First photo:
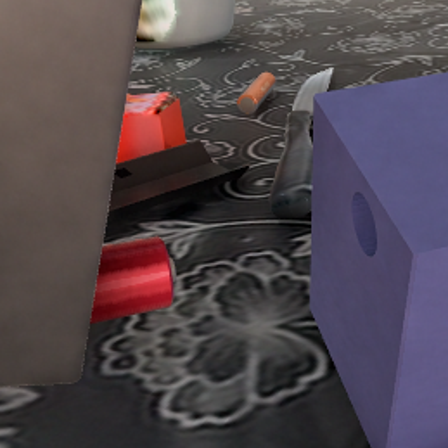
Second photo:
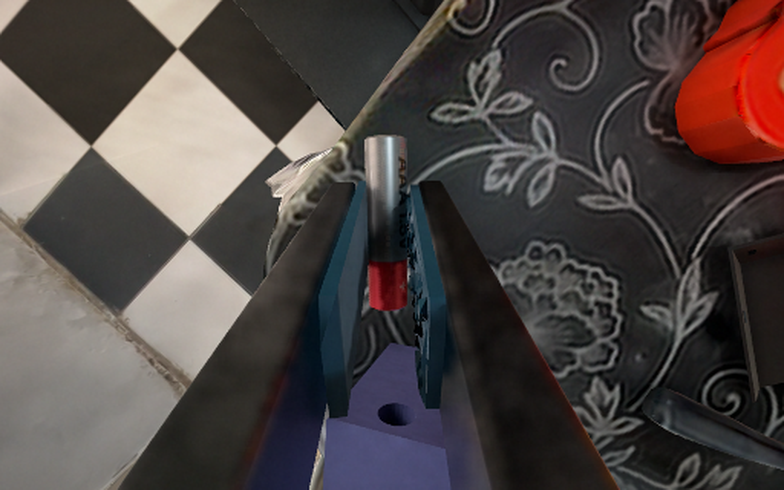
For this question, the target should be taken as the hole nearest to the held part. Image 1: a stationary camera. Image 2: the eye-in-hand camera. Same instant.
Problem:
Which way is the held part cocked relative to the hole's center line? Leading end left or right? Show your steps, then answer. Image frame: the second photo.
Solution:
Leading end at [388, 308]
30 mm back along its center line: [386, 195]
If it were straight, that would be at [395, 195]
The difference has a component of 9.0 px left
At about 3.92 px/mm, that's 9.0 / 3.92 = 2.3 mm
Its rear end leans asin(2.3 / 30) = 4° that way, so its leading end points right
Answer: right
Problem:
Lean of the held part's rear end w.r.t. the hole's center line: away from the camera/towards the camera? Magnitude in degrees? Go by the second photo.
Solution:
towards, 5°
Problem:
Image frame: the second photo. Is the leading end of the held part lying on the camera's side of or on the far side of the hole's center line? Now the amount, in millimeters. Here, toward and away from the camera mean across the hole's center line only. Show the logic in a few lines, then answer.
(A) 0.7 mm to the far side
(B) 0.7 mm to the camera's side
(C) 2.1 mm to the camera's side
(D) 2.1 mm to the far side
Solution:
The second photo: leading end at [388, 308], hole at [396, 414]
The first photo: leading end at [173, 269], hole at [363, 224]
Let g be the gap along the axis, d the offset away from the second photo's camera, and s the offset to the right in the second photo
s ≈ -4.3 mm
In the second photo it looks 25.3 mm out along the axis: 0.85 g + 0.53 d + 0.01 s = 25.3
In the first photo it looks 0.3 mm across the axis (down is positive): 0.87 d - 0.49 s = 0.3
Solving: g = 31.1 mm, d = -2.1 mm
Answer: C
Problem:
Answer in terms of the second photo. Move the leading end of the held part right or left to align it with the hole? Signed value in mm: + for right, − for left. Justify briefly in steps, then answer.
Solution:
Leading end at [388, 308], hole at [396, 414]
Gap along the axis ≈ 31.3 mm
Pushed straight in, it lands at [380, 417]
Its miss has a component of 15.4 px left
Scale that way ≈ 3.56 px/mm
Offset = 15.4 / 3.56 = 4.3 mm
Answer: 4.3
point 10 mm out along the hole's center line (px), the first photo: [305, 237]
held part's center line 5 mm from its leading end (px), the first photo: [138, 276]
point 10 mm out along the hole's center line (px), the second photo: [399, 380]
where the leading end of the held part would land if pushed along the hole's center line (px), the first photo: [373, 224]
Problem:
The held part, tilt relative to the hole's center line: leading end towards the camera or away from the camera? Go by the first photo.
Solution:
away
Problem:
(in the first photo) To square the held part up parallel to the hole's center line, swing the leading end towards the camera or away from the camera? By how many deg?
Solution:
towards, 6°
